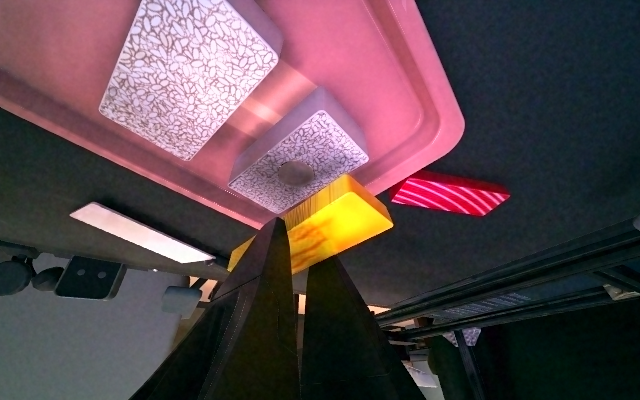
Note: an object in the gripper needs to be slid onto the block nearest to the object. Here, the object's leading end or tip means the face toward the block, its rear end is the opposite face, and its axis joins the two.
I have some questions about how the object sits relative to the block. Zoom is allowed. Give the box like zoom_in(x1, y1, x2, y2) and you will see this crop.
zoom_in(140, 50, 410, 320)
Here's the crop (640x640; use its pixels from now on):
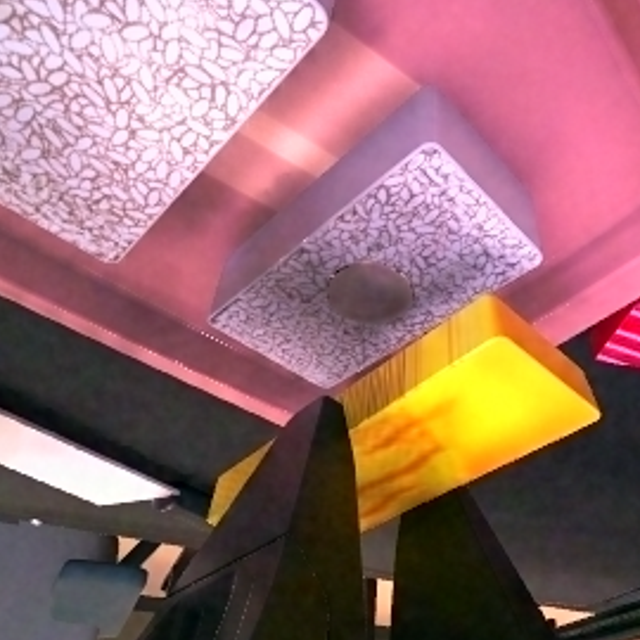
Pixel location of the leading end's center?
[379, 430]
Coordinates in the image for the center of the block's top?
[366, 295]
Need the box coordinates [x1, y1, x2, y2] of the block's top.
[199, 136, 552, 393]
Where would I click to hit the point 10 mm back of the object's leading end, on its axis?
[376, 475]
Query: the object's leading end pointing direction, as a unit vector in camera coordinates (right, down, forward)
[0.00, -0.73, 0.68]
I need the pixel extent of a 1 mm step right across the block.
4.7
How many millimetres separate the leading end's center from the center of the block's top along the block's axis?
29.7 mm
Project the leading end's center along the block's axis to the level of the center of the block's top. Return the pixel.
[386, 314]
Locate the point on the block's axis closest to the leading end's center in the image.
[356, 412]
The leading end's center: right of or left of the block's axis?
right
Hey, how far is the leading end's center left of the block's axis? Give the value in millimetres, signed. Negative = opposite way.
-4.7
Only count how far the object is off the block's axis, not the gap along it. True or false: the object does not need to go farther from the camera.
True
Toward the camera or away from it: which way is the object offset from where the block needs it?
Away
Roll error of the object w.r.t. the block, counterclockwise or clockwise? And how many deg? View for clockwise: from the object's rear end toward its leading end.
3 deg counterclockwise
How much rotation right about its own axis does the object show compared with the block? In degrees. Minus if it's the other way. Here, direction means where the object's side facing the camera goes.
-3
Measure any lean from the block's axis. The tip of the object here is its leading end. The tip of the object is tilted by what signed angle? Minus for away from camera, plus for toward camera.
-5°
